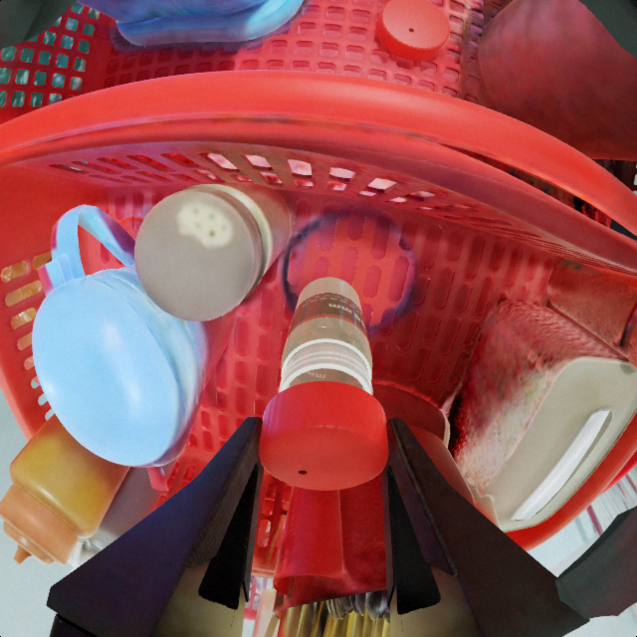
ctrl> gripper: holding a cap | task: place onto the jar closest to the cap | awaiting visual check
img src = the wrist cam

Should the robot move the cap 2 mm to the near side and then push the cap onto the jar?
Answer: Not yet. Swing the cap's rear end 9° to the near side, pivoting on its leading end. Then make that move, and push it straight on.
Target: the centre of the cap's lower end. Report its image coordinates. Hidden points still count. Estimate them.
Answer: (324, 423)
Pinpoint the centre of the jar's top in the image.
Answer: (325, 403)
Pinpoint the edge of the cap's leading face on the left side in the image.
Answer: (263, 420)
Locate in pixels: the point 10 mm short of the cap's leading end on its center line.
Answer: (323, 447)
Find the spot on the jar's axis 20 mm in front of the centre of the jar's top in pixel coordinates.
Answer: (323, 443)
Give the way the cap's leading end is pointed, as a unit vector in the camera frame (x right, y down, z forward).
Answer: [0.03, -0.54, 0.84]
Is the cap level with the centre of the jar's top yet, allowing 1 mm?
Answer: No
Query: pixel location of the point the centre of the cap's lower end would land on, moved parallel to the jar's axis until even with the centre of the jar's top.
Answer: (325, 408)
